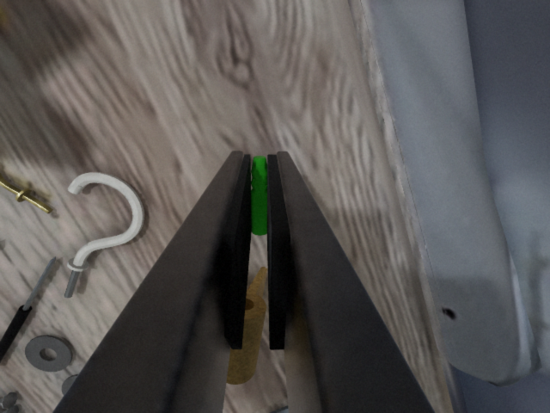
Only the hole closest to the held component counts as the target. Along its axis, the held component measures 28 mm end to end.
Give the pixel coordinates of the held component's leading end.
(260, 231)

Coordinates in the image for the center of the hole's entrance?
(244, 304)

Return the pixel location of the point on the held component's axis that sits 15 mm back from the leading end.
(260, 193)

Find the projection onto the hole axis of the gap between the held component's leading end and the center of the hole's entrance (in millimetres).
32.0

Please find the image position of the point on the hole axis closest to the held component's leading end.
(255, 230)

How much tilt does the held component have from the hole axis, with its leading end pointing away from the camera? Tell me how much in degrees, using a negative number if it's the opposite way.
9.9

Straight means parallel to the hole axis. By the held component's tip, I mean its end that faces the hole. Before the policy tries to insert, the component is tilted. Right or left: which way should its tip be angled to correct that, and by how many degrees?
Left, 8.2 degrees

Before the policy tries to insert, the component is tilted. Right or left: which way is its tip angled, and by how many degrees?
Right, 8.2 degrees

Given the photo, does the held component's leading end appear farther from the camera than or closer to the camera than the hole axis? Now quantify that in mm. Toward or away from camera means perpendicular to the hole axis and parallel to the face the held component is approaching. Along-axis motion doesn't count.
0.1 mm farther

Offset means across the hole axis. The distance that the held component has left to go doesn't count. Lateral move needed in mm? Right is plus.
-1.6 mm
